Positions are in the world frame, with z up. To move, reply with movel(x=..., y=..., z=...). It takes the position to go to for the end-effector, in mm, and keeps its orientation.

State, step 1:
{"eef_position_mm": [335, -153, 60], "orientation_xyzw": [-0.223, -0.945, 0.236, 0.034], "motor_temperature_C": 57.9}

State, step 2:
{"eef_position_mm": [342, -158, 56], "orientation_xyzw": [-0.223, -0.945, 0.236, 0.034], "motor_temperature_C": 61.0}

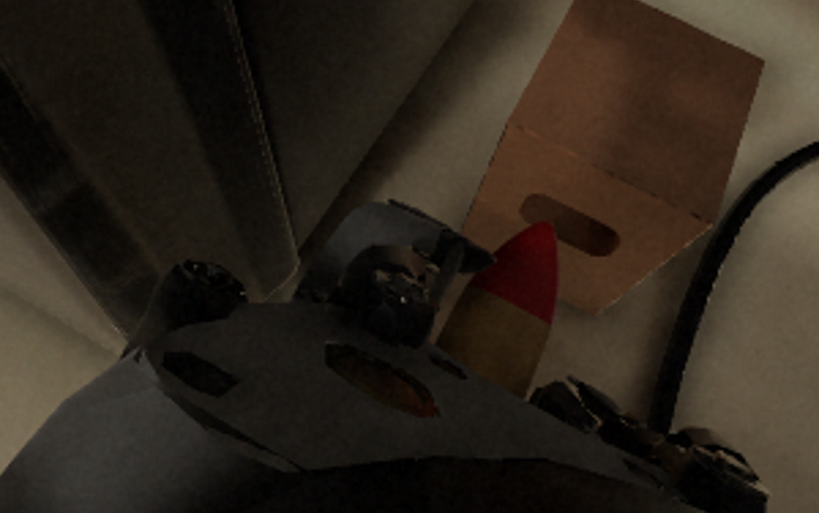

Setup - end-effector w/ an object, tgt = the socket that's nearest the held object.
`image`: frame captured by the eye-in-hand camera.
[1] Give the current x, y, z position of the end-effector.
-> [342, -158, 56]
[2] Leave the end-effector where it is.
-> movel(x=342, y=-158, z=56)
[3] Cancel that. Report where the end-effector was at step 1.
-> [335, -153, 60]
